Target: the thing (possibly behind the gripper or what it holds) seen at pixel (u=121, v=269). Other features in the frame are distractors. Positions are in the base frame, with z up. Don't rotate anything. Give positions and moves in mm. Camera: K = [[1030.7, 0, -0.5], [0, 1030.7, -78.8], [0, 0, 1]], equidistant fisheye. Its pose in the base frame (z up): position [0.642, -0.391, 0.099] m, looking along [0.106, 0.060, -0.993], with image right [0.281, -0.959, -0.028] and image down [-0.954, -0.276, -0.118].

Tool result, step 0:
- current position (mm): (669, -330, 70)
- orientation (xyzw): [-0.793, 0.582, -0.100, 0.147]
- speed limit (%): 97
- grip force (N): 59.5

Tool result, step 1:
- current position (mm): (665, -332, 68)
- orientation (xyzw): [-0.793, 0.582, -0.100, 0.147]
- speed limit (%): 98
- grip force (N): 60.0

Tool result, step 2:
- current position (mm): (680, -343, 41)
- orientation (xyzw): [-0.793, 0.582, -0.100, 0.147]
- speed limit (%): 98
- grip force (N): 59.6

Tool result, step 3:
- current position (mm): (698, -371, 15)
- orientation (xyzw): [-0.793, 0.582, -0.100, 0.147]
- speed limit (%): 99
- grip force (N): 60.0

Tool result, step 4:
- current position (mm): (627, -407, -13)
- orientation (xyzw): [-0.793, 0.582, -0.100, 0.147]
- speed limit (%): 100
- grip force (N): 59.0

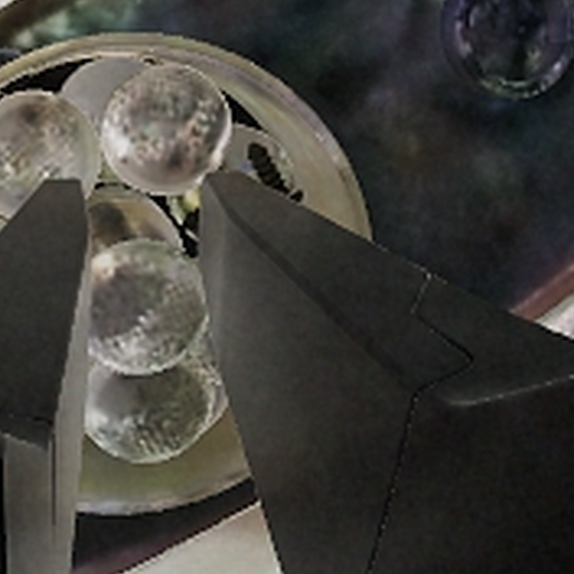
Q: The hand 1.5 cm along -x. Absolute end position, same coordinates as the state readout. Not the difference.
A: (612, -407, -13)
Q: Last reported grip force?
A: 59.0 N
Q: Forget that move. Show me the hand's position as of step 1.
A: (665, -332, 68)
